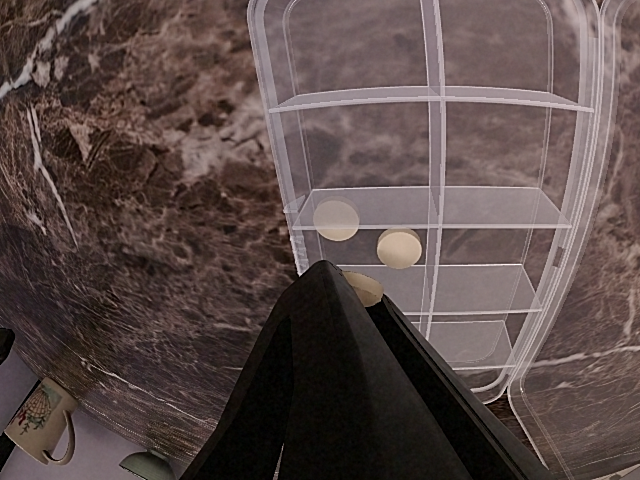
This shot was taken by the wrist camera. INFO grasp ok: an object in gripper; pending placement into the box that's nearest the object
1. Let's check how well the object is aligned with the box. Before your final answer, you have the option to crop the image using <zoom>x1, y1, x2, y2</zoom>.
<zoom>210, 100, 510, 400</zoom>
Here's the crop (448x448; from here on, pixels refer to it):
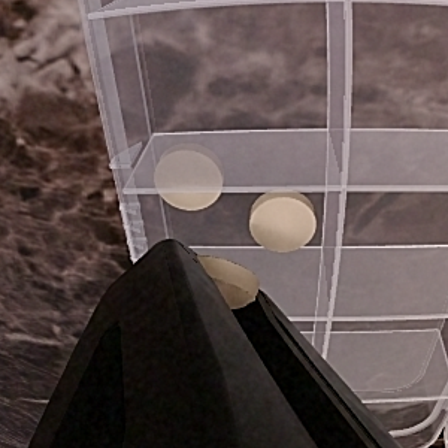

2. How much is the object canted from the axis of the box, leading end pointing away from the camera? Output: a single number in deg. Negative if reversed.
-27

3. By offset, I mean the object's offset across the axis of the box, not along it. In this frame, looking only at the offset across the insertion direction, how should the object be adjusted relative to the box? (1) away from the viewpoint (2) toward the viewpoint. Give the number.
1

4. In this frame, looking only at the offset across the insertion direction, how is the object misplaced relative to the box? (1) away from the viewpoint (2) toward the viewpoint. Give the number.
2

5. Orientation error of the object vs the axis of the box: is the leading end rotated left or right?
Right

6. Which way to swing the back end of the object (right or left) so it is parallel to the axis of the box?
Right
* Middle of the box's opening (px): [234, 261]
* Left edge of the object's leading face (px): [178, 255]
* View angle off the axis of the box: 40 deg
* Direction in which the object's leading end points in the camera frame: [0.28, -0.85, 0.45]
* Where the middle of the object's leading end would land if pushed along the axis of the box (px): [222, 246]
